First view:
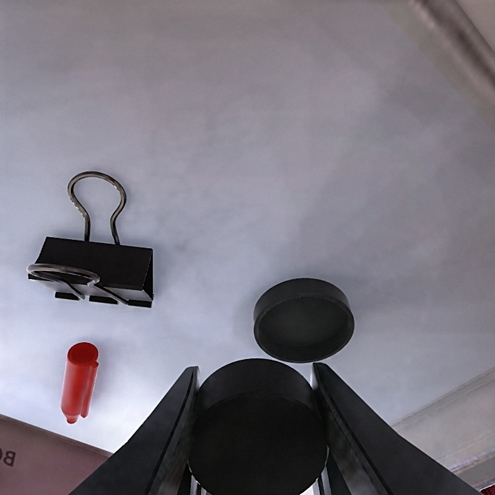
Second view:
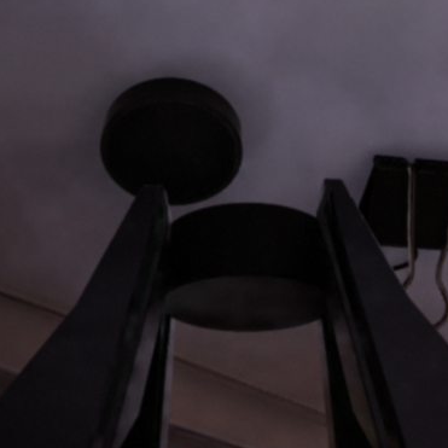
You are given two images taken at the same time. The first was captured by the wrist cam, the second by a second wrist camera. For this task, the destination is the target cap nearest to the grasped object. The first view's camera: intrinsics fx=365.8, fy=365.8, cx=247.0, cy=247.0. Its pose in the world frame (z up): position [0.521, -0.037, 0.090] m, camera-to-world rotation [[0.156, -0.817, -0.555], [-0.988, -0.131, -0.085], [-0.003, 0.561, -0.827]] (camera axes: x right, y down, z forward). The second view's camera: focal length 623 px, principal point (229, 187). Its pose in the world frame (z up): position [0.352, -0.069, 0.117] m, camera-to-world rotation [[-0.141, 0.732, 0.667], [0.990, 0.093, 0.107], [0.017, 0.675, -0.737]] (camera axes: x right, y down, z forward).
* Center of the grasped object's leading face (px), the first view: (255, 411)
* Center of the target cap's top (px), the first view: (304, 331)
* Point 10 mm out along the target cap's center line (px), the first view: (308, 357)
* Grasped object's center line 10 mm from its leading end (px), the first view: (257, 443)
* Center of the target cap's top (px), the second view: (171, 155)
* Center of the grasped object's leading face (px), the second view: (246, 240)
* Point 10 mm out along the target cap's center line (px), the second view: (169, 186)
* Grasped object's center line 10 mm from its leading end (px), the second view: (247, 291)
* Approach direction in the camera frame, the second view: [-0.02, -0.68, 0.74]
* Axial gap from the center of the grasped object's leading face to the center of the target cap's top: 26 mm
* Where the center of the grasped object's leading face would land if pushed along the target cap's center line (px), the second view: (242, 151)
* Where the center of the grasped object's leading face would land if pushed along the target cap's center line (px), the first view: (253, 332)
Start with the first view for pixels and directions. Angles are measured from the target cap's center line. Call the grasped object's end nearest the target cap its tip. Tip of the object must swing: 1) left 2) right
2
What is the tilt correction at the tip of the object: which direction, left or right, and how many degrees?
Right, 3°
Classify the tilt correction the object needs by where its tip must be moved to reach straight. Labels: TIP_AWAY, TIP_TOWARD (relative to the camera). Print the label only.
TIP_TOWARD
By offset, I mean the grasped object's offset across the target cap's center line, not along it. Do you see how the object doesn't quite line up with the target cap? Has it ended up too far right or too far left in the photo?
It's ended up too far left.
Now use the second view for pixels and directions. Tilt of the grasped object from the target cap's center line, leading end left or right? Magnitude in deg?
Right, 1 degree
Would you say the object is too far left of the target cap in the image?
No
